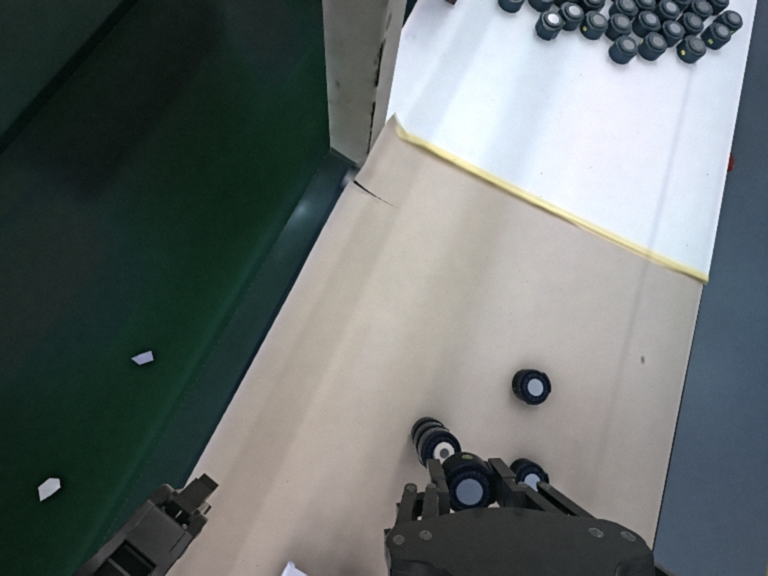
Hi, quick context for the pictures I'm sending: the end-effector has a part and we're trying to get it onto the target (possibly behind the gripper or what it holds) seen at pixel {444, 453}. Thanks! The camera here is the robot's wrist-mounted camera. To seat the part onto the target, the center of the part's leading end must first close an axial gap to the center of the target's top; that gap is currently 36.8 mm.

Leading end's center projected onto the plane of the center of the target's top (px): [444, 454]
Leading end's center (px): [465, 476]

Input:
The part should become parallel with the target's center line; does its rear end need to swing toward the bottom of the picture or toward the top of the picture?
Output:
Up

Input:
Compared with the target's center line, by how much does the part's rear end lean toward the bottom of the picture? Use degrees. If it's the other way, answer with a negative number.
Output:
+13
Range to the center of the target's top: 23.8 cm

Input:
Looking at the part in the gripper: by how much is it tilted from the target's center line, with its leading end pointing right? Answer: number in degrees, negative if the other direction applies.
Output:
+7
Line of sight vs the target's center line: 25°
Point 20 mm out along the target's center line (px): [454, 465]
